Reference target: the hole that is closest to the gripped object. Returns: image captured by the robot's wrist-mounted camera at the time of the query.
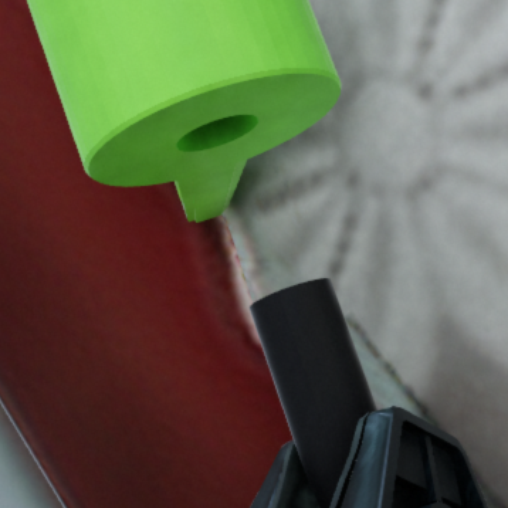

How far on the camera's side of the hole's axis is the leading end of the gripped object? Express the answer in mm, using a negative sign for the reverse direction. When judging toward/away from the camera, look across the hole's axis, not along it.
8.9
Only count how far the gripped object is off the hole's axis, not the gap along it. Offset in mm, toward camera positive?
8.9 mm
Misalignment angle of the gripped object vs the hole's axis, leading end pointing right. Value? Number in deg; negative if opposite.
1
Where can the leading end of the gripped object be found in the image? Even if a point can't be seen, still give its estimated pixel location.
(290, 294)
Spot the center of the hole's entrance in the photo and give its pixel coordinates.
(217, 133)
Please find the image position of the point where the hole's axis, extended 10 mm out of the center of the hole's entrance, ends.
(243, 204)
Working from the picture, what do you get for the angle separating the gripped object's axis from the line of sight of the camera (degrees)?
81
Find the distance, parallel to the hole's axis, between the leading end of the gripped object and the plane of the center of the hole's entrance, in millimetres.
24.2 mm
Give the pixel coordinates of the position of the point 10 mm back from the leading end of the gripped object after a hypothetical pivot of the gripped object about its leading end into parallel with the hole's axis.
(319, 373)
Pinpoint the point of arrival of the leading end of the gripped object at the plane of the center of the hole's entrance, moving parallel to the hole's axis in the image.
(222, 109)
